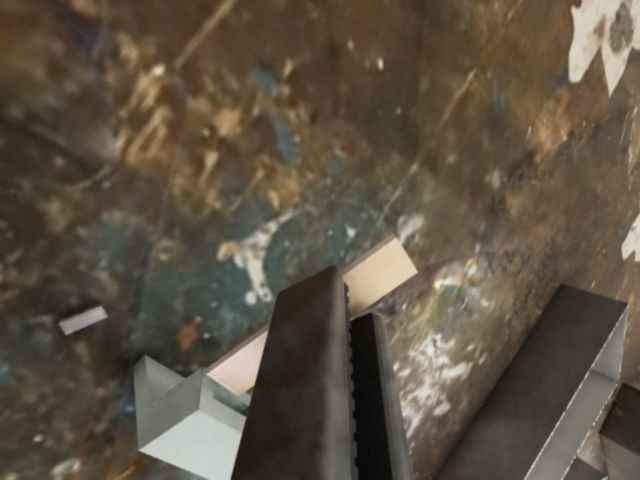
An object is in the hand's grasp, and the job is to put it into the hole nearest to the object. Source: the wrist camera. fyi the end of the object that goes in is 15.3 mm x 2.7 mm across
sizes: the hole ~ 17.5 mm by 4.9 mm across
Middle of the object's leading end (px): (222, 382)
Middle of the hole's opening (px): (231, 402)
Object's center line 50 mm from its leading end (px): (343, 297)
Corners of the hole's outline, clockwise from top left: (213, 385), (249, 406), (249, 419), (212, 398)
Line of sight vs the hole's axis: 56°
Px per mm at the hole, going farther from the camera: 1.8
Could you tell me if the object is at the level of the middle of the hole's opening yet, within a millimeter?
No
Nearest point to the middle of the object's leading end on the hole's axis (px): (239, 397)
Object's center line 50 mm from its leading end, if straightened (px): (343, 298)
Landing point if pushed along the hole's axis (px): (214, 388)
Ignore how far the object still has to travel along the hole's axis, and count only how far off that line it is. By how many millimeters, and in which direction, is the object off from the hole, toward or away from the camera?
4.6 mm toward the camera
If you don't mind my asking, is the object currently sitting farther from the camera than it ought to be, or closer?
closer
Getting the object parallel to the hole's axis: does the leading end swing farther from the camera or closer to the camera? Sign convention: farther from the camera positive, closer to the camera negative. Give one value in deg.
1
